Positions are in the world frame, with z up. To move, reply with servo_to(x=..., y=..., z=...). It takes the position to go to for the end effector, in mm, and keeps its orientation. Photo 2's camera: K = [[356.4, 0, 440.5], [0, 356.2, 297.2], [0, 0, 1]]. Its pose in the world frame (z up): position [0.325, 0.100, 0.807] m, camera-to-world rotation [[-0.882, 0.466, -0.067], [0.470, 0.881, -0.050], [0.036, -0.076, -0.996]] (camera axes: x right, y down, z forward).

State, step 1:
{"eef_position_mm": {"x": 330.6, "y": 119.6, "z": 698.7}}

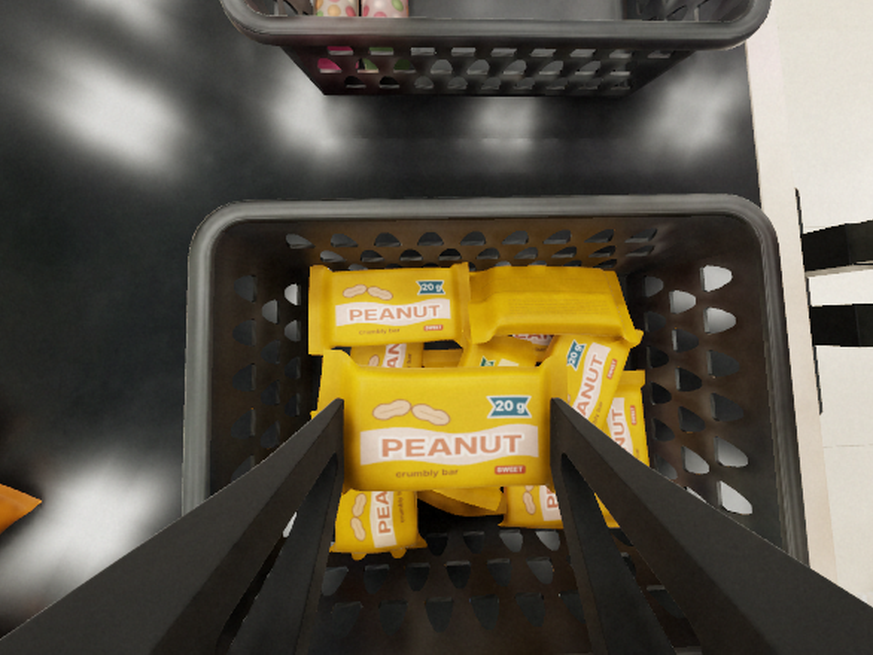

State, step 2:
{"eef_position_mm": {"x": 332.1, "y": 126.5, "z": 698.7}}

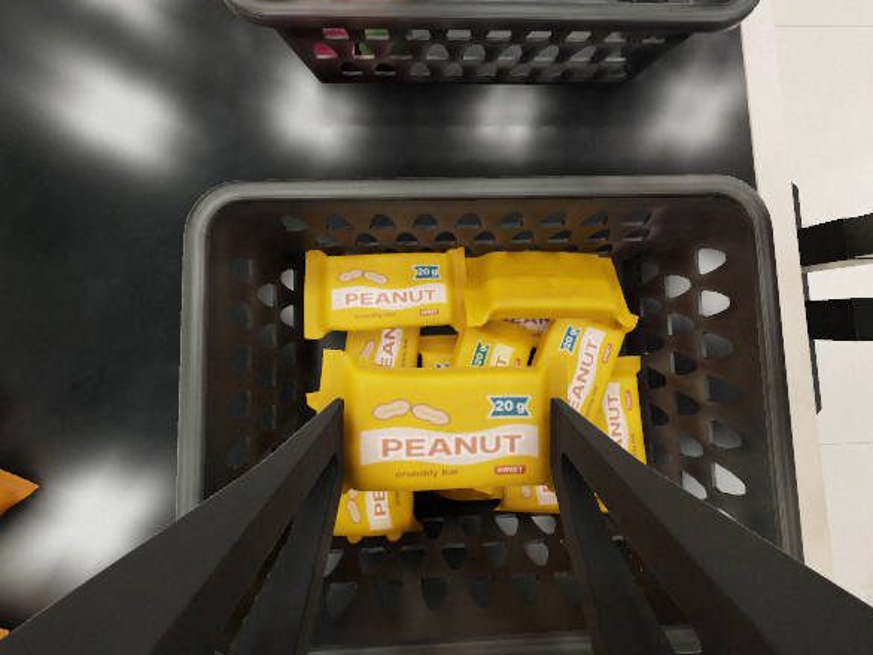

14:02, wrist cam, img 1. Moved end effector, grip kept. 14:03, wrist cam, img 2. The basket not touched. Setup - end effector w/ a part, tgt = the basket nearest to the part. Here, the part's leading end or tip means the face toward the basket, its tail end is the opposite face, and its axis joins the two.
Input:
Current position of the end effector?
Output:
{"x": 332.1, "y": 126.5, "z": 698.7}
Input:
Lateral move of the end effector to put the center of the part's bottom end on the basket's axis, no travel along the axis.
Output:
servo_to(x=317.8, y=132.3, z=698.7)
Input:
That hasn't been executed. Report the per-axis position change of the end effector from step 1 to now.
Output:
{"x": 1.5, "y": 6.9, "z": 0.0}
